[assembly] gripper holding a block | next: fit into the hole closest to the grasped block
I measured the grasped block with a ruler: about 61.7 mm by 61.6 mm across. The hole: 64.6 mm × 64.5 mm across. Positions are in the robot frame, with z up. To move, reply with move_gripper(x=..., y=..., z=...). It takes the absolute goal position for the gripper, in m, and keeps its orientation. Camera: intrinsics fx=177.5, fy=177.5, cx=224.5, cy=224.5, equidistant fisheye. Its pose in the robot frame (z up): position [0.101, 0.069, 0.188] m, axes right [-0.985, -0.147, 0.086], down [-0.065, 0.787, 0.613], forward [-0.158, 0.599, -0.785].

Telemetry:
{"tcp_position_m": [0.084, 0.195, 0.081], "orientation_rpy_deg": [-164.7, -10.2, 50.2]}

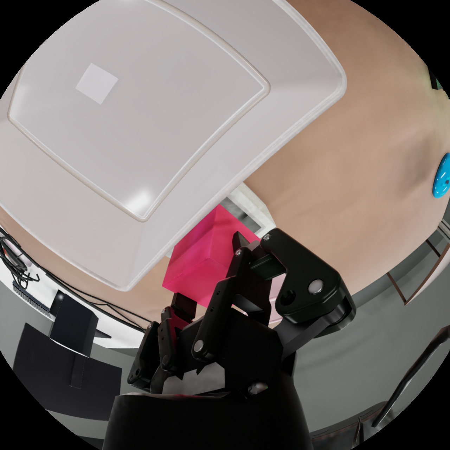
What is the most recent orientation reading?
[-164.7, -10.2, 50.2]
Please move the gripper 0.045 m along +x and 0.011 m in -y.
move_gripper(x=0.129, y=0.184, z=0.081)
